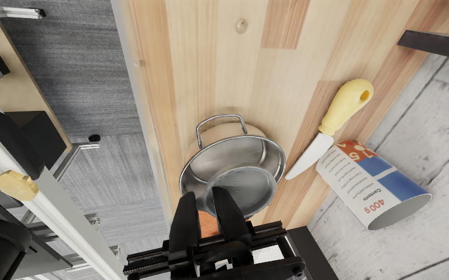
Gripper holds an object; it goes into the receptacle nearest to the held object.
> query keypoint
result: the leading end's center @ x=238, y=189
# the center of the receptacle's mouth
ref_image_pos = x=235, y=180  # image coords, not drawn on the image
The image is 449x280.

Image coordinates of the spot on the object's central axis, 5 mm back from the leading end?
x=239, y=193

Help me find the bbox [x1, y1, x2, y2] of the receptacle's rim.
[181, 138, 284, 210]

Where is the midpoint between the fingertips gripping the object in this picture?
x=204, y=197

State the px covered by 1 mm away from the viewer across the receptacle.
0.7

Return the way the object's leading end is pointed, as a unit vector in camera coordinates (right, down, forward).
[-0.20, -0.52, 0.83]

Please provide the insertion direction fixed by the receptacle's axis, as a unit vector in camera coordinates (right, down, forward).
[-0.23, -0.60, 0.77]

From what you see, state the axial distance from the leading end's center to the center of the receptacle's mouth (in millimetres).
6.0 mm

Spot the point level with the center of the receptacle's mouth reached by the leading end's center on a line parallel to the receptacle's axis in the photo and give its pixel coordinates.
x=236, y=183

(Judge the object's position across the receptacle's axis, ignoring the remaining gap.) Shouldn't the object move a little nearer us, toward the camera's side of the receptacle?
Yes

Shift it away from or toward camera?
Toward

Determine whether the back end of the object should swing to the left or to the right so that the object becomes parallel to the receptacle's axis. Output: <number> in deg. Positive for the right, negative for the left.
0.2

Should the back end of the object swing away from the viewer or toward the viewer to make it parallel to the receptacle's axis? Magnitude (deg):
away, 6.3 deg

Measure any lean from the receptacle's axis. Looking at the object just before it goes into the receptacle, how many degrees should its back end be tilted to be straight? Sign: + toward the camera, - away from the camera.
-6.3°
